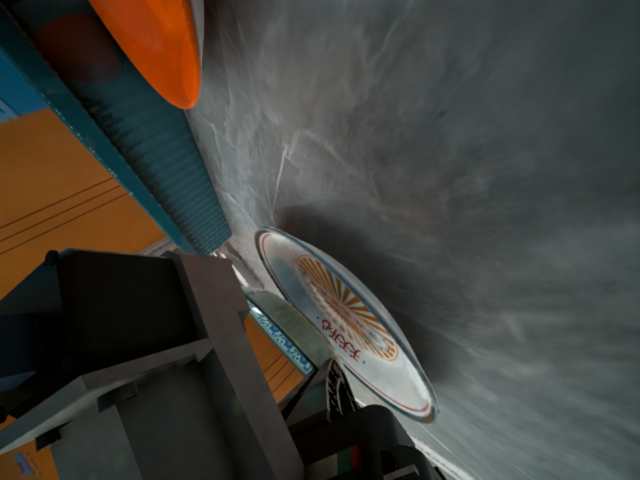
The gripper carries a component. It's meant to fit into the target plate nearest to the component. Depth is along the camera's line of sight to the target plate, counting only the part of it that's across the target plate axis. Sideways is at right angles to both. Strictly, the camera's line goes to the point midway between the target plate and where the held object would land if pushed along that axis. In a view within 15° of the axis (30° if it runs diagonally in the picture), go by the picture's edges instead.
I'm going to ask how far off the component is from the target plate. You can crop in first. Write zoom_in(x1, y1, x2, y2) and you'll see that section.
zoom_in(180, 130, 530, 480)
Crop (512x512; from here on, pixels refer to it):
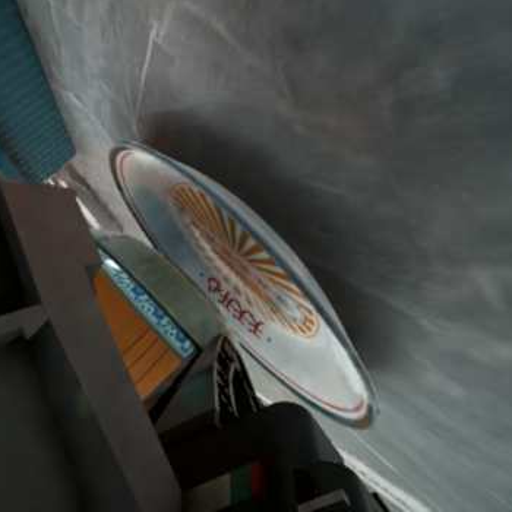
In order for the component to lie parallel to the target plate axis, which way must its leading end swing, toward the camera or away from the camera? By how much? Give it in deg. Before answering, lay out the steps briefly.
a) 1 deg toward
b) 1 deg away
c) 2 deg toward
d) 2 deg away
If it were straight, the component would be seen about 82° from end-on
It's seen about 80° from end-on
Its tail end leans 82 - 80 = 2° toward the camera, so its leading end points away from the camera
Answer: c
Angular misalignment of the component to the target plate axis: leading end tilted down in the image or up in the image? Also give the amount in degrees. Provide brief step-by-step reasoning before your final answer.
Leading end at [184, 290]
20 mm back along its center line: [161, 316]
If it were straight, that would be at [159, 315]
The difference has a component of 1.9 px down in the image
At about 1.75 px/mm, that's 1.9 / 1.75 = 1.1 mm
Its tail end leans asin(1.1 / 20) = 3° that way, so its leading end points up in the image
Answer: Up, 3 deg
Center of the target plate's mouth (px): [213, 281]
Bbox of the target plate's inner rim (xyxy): [110, 148, 369, 424]
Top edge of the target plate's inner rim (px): [112, 169]
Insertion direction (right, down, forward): [0.71, -0.58, 0.40]
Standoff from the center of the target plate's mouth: 9.6 mm
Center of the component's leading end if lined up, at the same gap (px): [200, 295]
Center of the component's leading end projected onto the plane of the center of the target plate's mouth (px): [196, 279]
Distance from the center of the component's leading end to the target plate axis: 33.9 mm
